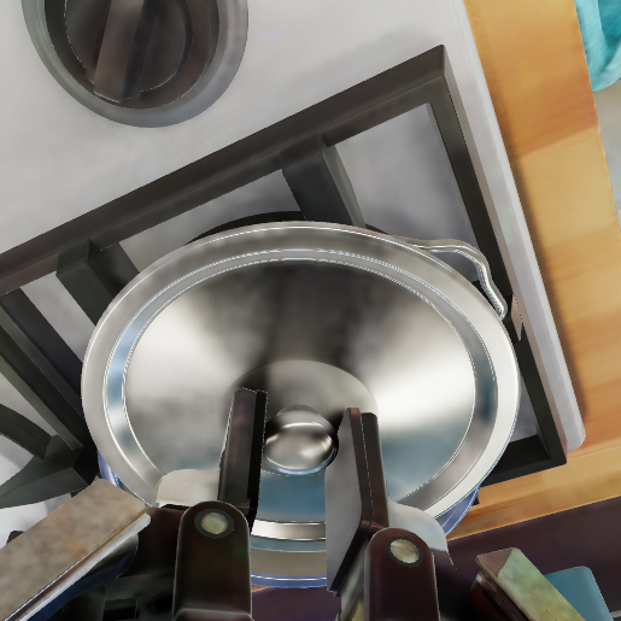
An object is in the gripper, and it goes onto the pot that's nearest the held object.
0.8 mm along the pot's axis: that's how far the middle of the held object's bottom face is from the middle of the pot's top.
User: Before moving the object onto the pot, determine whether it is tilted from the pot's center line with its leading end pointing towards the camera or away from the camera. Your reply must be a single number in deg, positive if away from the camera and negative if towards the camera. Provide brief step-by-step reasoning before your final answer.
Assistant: If it were straight, the object would be seen about 42° from end-on
It's seen about 42° from end-on
Its tail end leans 42 - 42 = 0°
So: 0
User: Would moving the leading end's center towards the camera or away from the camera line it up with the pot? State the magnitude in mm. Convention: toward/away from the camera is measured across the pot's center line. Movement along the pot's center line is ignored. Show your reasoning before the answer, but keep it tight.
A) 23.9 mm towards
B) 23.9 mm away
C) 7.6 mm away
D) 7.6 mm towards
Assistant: Leading end at (298, 410), pot at (290, 477)
Gap along the axis ≈ 0.8 mm
Pushed straight on, it lands at (298, 407)
Its miss has a component of 69.4 px towards the camera
Scale that way ≈ 2.9 px/mm
Offset = 69.4 / 2.9 = 23.9 mm
So: B
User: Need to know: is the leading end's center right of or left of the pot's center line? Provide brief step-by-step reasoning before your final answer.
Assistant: Leading end at (298, 410), pot at (290, 477)
Gap along the axis ≈ 0.8 mm
Pushed straight on, it lands at (298, 407)
Its miss has a component of 6.9 px right
Scale that way ≈ 4.08 px/mm
Offset = 6.9 / 4.08 = 1.7 mm
So: Right
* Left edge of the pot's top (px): (98, 472)
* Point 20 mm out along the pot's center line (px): (288, 539)
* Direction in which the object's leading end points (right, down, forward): [0.03, -0.69, 0.73]
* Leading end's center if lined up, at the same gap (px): (290, 479)
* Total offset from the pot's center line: 24.0 mm
